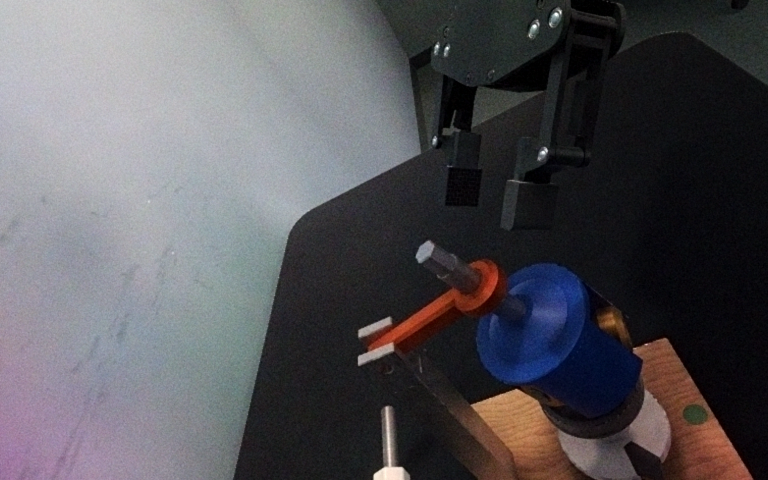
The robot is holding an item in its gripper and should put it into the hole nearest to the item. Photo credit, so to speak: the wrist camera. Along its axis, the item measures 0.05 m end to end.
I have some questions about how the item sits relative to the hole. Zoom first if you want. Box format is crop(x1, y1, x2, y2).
crop(270, 280, 470, 480)
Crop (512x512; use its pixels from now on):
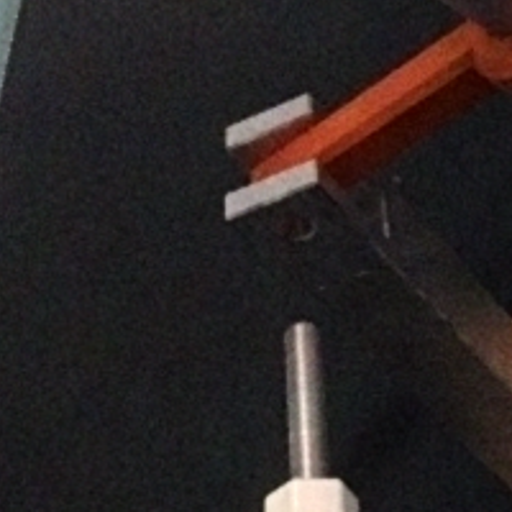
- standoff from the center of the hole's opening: 25.6 mm
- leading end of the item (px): (302, 328)
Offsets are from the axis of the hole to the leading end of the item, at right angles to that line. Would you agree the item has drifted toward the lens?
Yes
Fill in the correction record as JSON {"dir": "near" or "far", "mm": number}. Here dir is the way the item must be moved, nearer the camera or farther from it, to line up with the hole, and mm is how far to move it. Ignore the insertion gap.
{"dir": "far", "mm": 7.5}
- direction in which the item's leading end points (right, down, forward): [-0.04, -0.64, 0.76]
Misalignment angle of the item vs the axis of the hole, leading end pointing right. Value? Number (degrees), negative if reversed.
-0.7
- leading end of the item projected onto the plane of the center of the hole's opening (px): (297, 204)
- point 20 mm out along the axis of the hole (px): (300, 323)
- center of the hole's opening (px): (297, 228)
